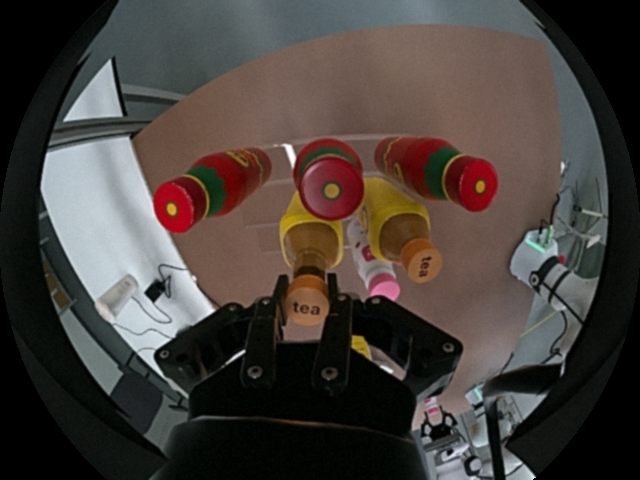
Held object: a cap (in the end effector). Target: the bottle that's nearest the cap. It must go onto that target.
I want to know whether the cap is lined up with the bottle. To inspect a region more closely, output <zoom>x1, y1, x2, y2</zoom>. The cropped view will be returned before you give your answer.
<zoom>280, 250, 380, 350</zoom>
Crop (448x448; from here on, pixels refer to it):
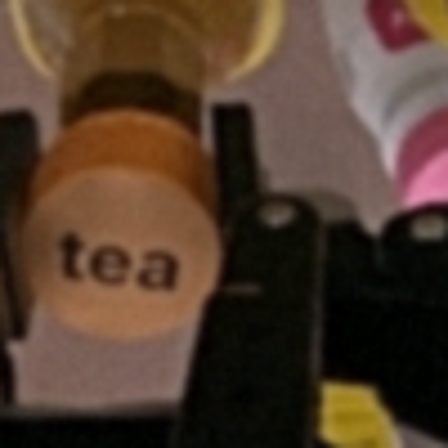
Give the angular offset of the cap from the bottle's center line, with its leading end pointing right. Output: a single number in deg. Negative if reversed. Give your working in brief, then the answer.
Leading end at (128,191)
20 mm back along its center line: (120,257)
If it were straight, that would be at (122,274)
The difference has a component of 3.3 px left
At about 6.72 px/mm, that's 3.3 / 6.72 = 0.5 mm
Its rear end leans asin(0.5 / 20) = 1° that way, so its leading end points right
=> 1
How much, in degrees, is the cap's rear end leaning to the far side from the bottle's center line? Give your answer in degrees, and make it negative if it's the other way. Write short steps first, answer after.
Leading end at (128,191)
20 mm back along its center line: (120,257)
If it were straight, that would be at (122,274)
The difference has a component of 15.9 px to the near side
At about 4.78 px/mm, that's 15.9 / 4.78 = 3.3 mm
Its rear end leans asin(3.3 / 20) = 9° that way, so its leading end points to the far side
=> -9
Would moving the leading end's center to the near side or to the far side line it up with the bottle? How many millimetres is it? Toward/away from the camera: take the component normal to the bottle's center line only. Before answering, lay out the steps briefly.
Leading end at (128,191), bottle at (131,123)
Gap along the axis ≈ 7.3 mm
Pushed straight on, it lands at (130,164)
Its miss has a component of 40.7 px to the far side
Scale that way ≈ 4.7 px/mm
Offset = 40.7 / 4.7 = 8.7 mm
=> near side, 8.7 mm
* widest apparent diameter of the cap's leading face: 187 px
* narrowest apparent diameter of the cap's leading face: 160 px
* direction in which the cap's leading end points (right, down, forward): [0.01, -0.28, 0.96]
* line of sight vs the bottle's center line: 36°
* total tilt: 10°
